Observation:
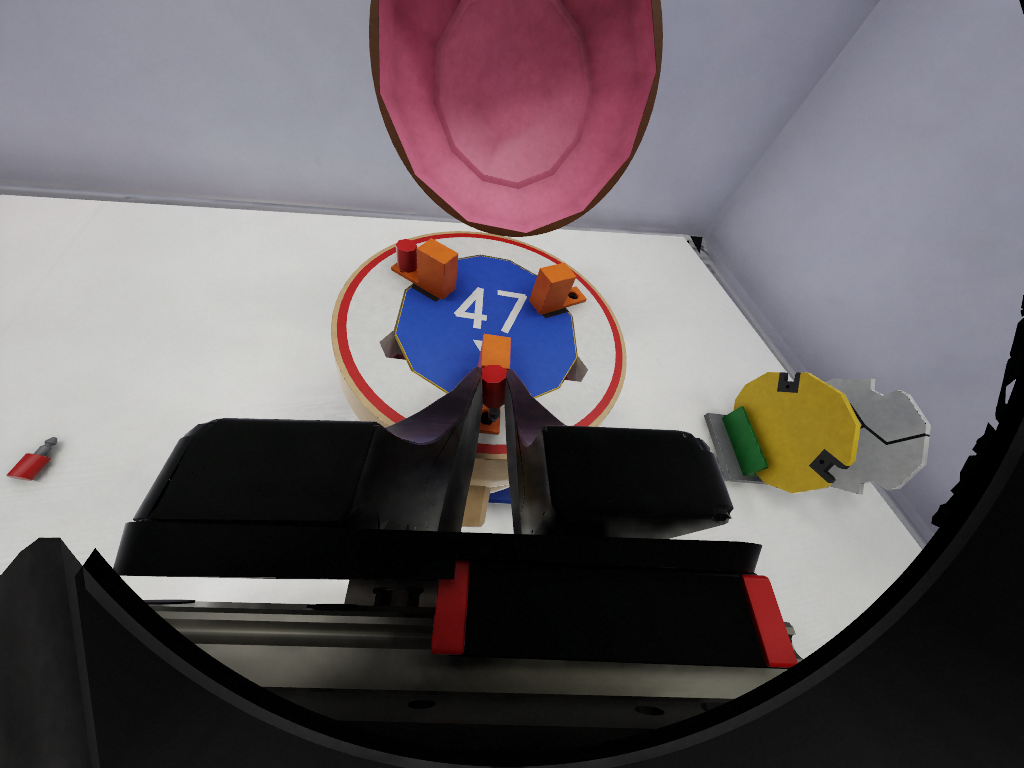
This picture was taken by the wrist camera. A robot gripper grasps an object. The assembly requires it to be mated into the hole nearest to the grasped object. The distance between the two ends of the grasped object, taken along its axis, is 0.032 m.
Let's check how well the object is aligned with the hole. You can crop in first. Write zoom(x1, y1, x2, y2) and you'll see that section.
zoom(440, 360, 540, 460)
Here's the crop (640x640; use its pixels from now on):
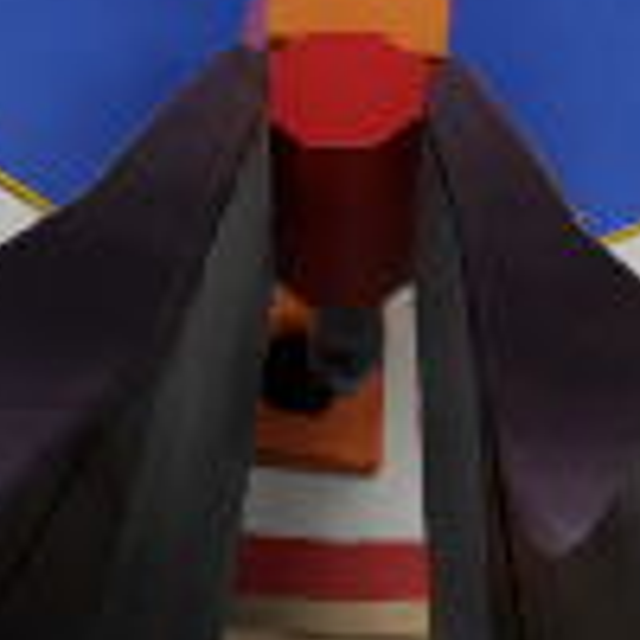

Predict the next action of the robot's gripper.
Tilt the object's rear end 13 deg to the right and 11 deg toward the viewer, pivoting on its lower end. Shift the object 4.0 mm to the left and 1.8 mm away from the viewer. Then slide it straight in.
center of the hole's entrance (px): (299, 366)
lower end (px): (347, 383)
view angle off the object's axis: 41 deg
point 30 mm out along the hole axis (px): (360, 173)
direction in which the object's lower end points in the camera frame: [-0.03, 0.73, 0.68]
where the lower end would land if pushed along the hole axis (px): (340, 401)
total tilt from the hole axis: 17 deg
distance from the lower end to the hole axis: 4.4 mm
